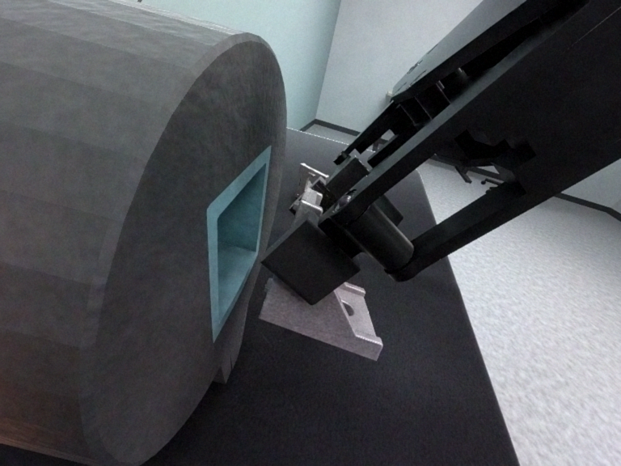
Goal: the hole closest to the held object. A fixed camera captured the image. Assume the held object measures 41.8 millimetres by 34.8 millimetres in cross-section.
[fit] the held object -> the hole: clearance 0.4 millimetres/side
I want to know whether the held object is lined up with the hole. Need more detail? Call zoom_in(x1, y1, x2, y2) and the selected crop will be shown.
zoom_in(150, 50, 490, 390)
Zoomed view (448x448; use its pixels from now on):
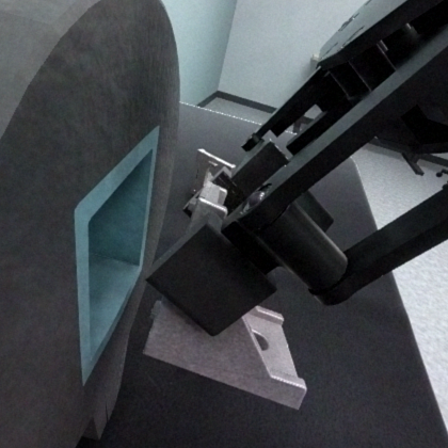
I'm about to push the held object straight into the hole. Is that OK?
Not yet. Tilt the held object's back end 5 degrees up in the image and 3 degrees towards the camera, pivoting on its leading end. Twist it 20 degrees counterclockwise, as seen from its back end. Move the held object 2.1 mm down in the image and 7.0 mm towards the camera. Then push it straight in.
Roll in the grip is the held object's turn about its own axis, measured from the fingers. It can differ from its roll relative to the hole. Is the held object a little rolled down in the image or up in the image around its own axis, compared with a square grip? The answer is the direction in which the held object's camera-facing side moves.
Up
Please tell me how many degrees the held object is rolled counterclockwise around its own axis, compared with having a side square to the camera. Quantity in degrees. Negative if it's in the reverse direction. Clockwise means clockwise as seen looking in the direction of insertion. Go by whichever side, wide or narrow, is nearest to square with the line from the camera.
21
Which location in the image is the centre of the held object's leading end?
[170, 258]
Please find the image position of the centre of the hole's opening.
[122, 254]
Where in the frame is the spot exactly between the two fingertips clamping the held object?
[204, 244]
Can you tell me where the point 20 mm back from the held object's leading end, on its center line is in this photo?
[240, 283]
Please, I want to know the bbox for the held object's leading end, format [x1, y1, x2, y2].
[148, 196, 192, 318]
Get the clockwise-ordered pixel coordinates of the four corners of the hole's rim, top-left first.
[153, 146], [139, 270], [90, 367], [87, 220]
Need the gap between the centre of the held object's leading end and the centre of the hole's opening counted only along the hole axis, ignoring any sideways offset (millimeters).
10.8
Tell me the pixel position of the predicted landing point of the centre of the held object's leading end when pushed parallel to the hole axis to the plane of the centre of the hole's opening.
[131, 248]
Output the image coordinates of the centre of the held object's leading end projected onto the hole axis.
[165, 265]
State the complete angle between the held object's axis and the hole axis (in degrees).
6
